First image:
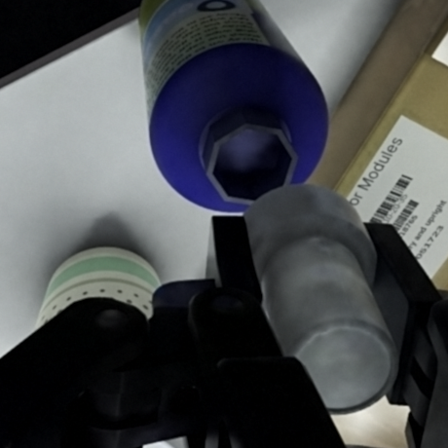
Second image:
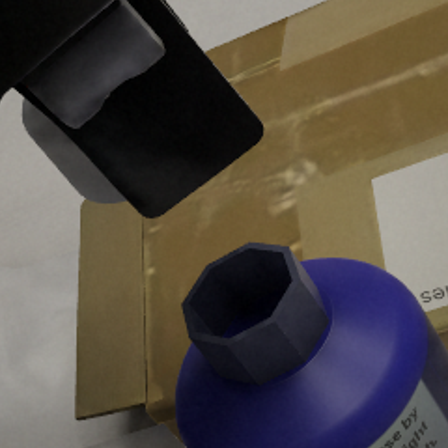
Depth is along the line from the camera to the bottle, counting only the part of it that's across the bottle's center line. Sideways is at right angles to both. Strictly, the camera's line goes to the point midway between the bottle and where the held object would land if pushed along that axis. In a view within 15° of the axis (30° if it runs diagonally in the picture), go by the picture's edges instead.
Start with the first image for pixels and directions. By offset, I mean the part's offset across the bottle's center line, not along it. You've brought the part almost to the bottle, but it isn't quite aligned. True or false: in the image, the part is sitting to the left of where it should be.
False
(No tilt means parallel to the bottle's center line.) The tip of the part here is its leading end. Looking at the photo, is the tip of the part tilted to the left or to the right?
To the right.
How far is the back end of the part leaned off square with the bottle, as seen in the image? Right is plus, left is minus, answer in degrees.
-1.7°
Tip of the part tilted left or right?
Right
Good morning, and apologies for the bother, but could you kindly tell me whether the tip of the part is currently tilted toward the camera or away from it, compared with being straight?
Away
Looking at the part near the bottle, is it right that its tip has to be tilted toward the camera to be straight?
Yes
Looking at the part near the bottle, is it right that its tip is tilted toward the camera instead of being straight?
No
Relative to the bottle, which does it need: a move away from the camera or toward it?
toward
